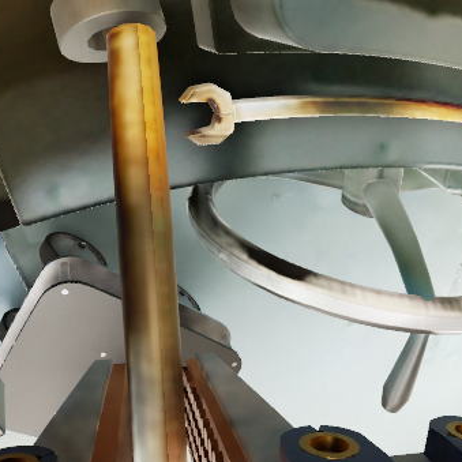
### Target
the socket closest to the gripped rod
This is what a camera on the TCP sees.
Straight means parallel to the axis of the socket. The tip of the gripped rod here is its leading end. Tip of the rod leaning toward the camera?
No
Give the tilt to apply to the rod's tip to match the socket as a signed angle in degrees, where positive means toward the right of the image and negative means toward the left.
-9°
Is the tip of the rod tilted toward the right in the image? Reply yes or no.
yes
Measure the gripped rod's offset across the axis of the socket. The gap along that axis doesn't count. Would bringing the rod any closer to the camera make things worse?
Yes
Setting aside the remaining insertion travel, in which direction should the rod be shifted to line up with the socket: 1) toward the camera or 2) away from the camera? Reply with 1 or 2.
2
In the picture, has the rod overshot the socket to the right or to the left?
It has overshot to the right.
